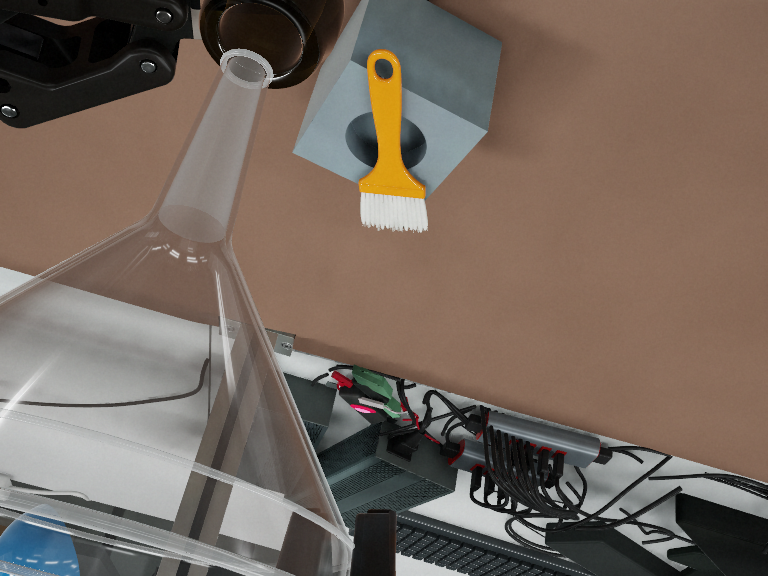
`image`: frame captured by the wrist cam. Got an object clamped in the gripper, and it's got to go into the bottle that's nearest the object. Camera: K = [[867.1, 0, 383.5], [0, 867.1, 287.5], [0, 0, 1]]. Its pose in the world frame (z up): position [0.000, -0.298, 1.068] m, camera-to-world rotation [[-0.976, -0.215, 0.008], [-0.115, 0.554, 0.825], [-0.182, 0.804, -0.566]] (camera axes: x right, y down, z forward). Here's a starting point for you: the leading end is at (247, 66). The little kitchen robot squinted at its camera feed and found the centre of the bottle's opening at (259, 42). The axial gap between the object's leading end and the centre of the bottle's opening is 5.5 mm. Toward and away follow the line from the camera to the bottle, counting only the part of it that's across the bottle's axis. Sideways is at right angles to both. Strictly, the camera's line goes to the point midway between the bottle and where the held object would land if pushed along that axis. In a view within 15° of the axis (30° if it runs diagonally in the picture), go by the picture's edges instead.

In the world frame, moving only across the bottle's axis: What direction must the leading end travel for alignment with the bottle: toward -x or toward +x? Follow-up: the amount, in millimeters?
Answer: -x, 1 mm

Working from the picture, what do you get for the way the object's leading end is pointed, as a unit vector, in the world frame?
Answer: [0.00, -0.13, -0.99]

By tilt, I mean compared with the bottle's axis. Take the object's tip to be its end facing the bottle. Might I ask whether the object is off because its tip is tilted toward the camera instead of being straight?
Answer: Yes

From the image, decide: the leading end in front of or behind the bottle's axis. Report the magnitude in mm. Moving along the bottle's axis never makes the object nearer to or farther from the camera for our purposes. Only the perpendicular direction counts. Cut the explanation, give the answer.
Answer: Behind, 3 mm

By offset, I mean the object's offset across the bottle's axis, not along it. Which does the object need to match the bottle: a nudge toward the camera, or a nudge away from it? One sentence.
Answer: It needs a nudge toward the camera.

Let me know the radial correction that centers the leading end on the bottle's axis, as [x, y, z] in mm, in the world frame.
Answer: [-1.2, -2.9, 0.0]
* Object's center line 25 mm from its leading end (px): (216, 154)
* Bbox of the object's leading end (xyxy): [221, 46, 274, 85]
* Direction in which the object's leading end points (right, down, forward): [0.20, -0.87, 0.46]
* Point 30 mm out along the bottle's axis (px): (221, 135)
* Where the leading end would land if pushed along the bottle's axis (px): (254, 50)
